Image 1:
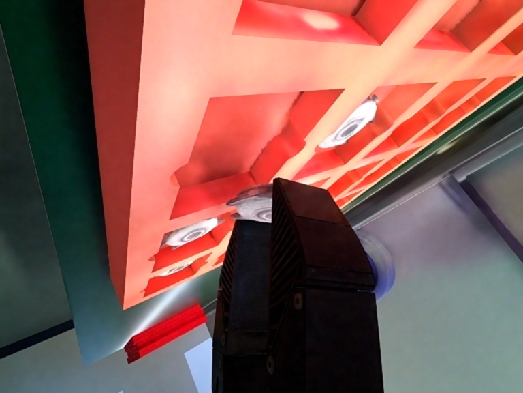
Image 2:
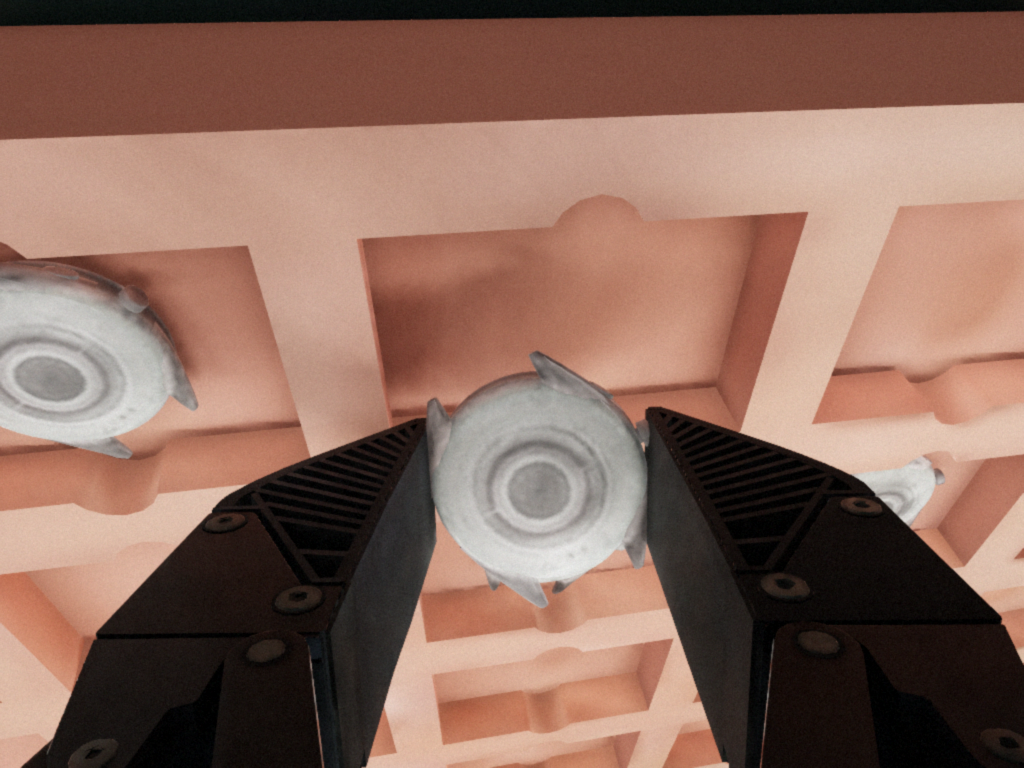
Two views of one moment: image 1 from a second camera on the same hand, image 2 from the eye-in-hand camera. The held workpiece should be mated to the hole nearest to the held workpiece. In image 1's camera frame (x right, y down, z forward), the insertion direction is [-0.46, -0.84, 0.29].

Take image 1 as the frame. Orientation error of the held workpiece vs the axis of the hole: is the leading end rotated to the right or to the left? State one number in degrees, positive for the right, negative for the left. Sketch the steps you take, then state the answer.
Leading end at x=277, y=196
10 mm back along its center line: x=277, y=215
If it were straight, that would be at x=286, y=213
The difference has a component of 9.5 px to the left
At about 2.02 px/mm, that's 9.5 / 2.02 = 4.7 mm
Its tail end leans asin(4.7 / 10) = 28° that way, so its leading end points to the right
So: 28

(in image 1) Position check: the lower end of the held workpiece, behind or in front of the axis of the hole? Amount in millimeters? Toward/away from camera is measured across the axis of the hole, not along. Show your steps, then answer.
Image 1: leading end at x=277, y=196, hole at x=245, y=162
Image 2: leading end at x=538, y=468, hole at x=582, y=351
Let g be the gap along the axis, d the offset away from image 1's camera, and s the offset to the right in image 1
s ≈ 5.0 mm
In image 1 it looks 22.9 mm out along the axis: 0.91 g + 0.42 d - 0.01 s = 22.9
In image 2 it looks -16.4 mm across the axis (right is positive): -0.96 d + 0.29 s = -16.4
Solving: g = 16.6 mm, d = 18.6 mm
So: Behind, 18.6 mm

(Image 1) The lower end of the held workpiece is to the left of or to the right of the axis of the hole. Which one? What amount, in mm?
Right, 5.0 mm

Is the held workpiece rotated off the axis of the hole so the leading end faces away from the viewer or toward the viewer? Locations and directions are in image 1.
Away

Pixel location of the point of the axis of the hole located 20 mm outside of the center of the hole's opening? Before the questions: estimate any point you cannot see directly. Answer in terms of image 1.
x=266, y=198

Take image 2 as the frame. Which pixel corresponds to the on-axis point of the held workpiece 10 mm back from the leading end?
x=538, y=490

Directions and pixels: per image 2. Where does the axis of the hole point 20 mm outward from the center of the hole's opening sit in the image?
x=608, y=421

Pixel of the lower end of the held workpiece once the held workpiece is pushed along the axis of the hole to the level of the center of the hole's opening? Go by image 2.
x=522, y=410

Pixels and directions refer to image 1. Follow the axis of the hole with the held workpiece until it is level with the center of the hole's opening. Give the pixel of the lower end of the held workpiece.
x=262, y=170
